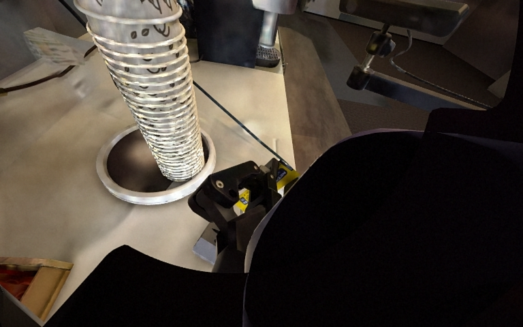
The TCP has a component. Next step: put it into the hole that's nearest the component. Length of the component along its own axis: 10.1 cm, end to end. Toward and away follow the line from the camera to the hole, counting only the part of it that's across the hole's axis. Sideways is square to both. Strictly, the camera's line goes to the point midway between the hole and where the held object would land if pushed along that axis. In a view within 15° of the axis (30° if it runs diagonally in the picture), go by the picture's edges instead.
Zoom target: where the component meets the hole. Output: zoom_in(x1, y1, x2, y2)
zoom_in(180, 130, 310, 260)
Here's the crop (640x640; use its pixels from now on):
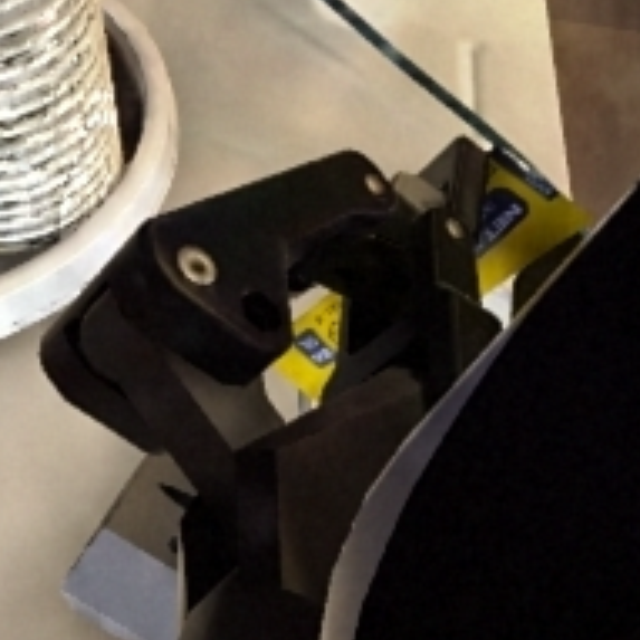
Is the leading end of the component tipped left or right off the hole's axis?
left
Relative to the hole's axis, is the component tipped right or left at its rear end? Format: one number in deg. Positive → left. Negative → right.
-9.3
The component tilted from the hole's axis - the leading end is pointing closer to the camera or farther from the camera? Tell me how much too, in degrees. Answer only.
1.8 degrees farther
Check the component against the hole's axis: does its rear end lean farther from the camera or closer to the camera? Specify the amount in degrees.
1.8 degrees closer
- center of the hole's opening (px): (197, 507)
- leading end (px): (294, 383)
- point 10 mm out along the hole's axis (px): (210, 490)
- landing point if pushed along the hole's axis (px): (192, 509)
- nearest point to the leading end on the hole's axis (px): (298, 381)
